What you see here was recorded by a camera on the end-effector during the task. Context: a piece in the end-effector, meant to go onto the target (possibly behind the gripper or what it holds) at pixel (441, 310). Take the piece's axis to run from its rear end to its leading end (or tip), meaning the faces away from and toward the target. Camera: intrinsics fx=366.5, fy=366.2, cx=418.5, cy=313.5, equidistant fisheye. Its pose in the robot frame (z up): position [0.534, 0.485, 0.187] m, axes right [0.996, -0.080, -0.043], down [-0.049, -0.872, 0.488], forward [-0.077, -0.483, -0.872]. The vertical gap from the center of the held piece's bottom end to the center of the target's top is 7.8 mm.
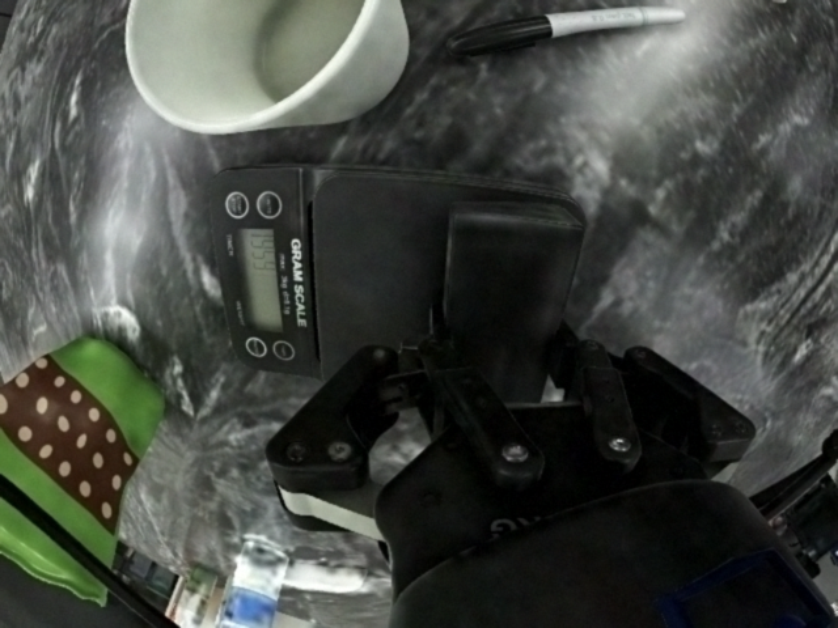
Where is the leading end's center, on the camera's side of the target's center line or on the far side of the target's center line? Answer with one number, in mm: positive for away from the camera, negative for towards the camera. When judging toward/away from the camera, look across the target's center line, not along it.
8.3
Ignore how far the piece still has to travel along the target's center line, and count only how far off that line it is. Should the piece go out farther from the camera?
No
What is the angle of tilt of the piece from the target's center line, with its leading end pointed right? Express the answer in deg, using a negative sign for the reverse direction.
-1.0
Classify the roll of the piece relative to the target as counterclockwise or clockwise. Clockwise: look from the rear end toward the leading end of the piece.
Counterclockwise
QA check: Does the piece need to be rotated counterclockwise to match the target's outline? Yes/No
No
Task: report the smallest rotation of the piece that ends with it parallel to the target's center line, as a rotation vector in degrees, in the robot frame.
[0, -1, 0]
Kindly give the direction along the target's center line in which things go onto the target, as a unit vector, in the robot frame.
[0.00, 0.00, -1.00]
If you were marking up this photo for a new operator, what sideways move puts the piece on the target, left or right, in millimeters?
Left, 22.7 mm
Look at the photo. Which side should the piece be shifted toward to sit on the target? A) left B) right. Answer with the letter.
A
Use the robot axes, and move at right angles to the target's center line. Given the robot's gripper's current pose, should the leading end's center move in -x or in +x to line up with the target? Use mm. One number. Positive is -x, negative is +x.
23.5
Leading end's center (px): [490, 327]
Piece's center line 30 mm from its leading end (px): [500, 365]
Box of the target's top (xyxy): [310, 172, 593, 411]
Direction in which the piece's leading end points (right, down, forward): [0.02, -0.49, 0.87]
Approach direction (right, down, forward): [0.04, -0.49, 0.87]
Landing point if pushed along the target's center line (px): [488, 319]
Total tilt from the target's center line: 1.2 degrees
